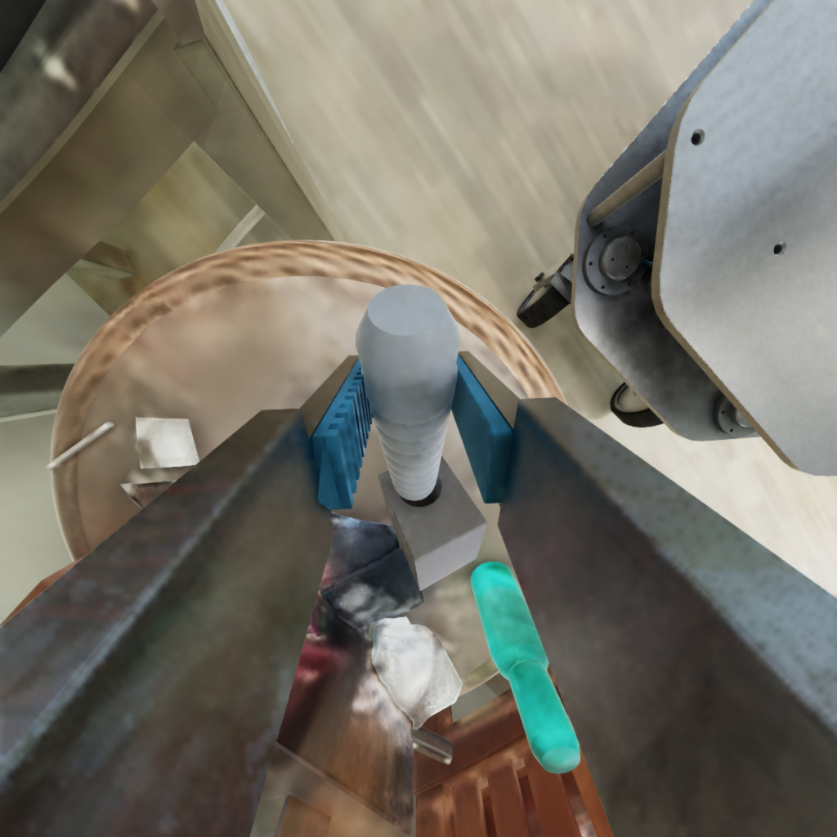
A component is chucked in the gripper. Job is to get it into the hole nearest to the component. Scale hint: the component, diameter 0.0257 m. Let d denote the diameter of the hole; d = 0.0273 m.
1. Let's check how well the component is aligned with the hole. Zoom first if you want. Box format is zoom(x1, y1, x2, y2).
zoom(300, 280, 570, 550)
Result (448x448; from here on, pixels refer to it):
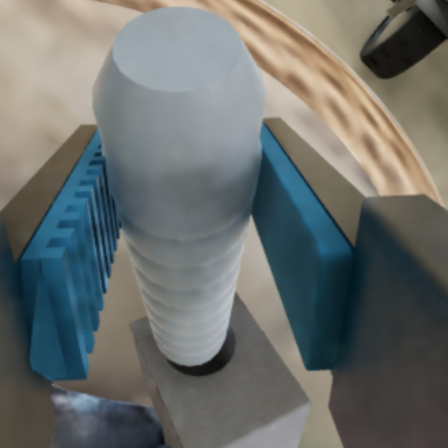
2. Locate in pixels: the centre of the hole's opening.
(198, 341)
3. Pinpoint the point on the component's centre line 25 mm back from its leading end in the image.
(189, 307)
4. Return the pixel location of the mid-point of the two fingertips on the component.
(182, 164)
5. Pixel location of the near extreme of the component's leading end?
(193, 366)
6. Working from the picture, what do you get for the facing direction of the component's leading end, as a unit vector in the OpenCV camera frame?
[0.00, 0.50, 0.87]
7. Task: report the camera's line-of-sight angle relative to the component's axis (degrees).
17
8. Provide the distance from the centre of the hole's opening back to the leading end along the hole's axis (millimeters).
8
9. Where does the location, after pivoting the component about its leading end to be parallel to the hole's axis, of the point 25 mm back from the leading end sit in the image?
(185, 288)
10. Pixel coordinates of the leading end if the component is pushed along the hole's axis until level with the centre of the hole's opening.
(191, 341)
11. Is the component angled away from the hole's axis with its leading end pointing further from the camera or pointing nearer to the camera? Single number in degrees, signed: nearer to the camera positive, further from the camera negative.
-16
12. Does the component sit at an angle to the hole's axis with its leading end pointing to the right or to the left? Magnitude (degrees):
1° left
